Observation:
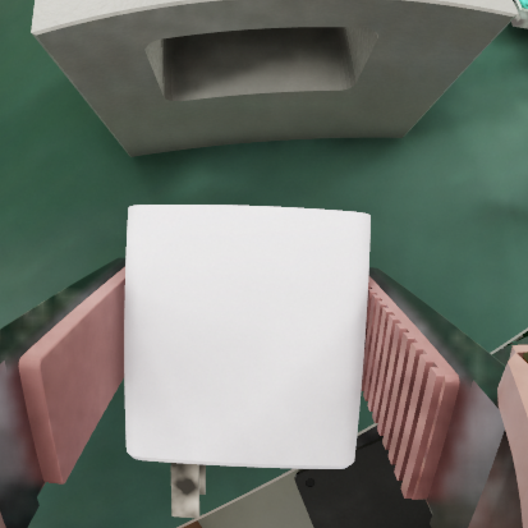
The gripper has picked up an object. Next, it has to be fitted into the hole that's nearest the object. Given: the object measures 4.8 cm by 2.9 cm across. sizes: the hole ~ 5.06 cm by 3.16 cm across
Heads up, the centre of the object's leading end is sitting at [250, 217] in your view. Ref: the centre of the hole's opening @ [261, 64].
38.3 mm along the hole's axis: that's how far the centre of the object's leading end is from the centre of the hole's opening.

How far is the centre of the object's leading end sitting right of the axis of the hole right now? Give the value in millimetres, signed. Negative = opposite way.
-6.2

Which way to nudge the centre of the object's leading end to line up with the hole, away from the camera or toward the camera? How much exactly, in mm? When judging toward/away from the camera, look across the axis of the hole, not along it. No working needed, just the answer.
0.7 mm away

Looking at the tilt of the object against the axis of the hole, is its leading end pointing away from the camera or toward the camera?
Toward

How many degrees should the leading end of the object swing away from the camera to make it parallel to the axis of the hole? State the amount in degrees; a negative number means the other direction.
2

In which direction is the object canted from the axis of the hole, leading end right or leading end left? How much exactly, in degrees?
8° right
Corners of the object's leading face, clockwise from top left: [123, 205], [375, 213], [347, 231], [156, 224]
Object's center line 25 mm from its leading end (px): [245, 331]
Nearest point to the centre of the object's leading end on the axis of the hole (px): [278, 215]
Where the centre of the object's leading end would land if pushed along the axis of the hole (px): [235, 65]
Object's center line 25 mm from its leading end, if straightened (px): [260, 331]
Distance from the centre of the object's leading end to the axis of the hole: 6.2 mm
